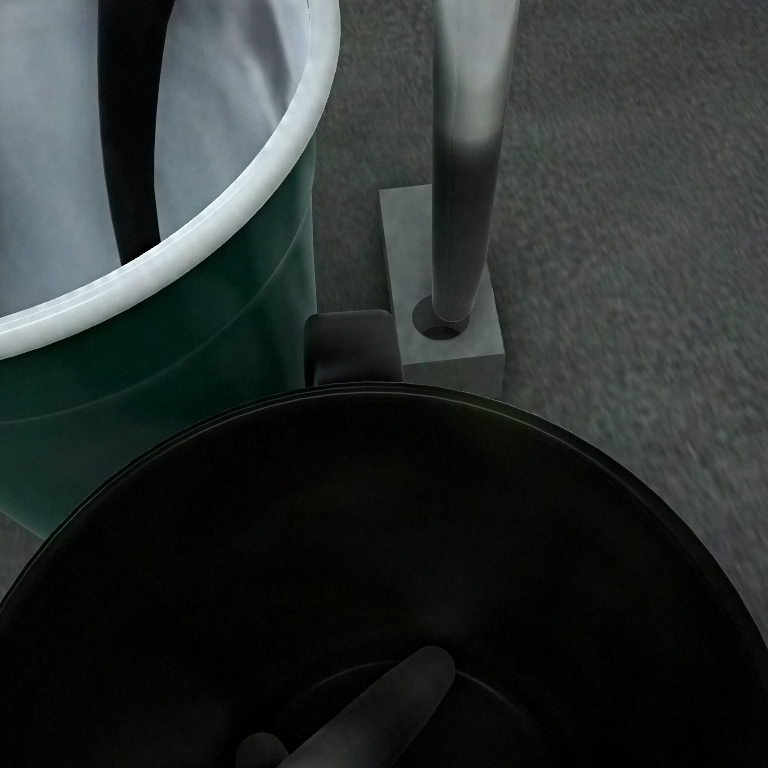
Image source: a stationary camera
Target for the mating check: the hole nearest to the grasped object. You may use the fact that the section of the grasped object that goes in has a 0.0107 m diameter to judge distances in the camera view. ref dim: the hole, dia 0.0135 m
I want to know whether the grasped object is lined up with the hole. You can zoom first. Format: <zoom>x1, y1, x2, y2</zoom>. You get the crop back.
<zoom>380, 210, 550, 380</zoom>
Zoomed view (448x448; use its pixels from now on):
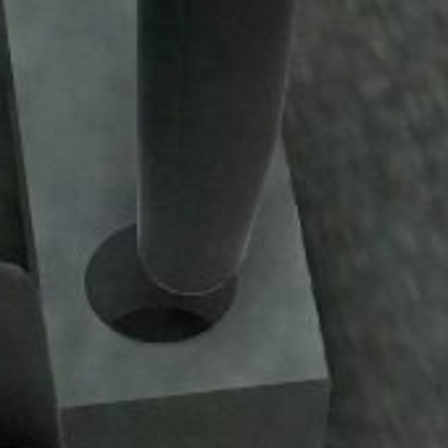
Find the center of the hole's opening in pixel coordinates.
x=160, y=280
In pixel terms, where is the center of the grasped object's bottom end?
x=189, y=255
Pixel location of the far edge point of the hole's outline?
x=161, y=218
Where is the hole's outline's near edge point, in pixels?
x=159, y=345
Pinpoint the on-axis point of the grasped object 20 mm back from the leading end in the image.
x=205, y=135
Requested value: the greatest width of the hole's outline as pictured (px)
152 px
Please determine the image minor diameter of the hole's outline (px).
122 px
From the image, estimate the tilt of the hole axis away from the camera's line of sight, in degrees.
34 degrees
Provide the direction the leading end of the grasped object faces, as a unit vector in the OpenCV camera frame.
[0.01, 0.41, 0.91]
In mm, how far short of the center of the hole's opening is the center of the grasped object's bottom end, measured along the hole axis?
2.6 mm
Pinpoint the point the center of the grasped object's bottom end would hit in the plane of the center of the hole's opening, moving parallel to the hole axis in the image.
x=189, y=272
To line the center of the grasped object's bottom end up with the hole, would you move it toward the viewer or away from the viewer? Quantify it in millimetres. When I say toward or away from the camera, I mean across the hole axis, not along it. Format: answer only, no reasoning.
toward, 0.9 mm
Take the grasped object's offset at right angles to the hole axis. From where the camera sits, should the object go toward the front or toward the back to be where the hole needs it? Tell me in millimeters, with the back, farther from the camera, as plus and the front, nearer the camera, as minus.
-0.9 mm
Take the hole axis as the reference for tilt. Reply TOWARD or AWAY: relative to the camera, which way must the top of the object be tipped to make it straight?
AWAY
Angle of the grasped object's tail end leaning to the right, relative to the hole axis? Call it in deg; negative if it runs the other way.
3
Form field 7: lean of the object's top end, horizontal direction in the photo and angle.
Right, 3°
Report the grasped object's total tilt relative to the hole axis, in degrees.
7 degrees
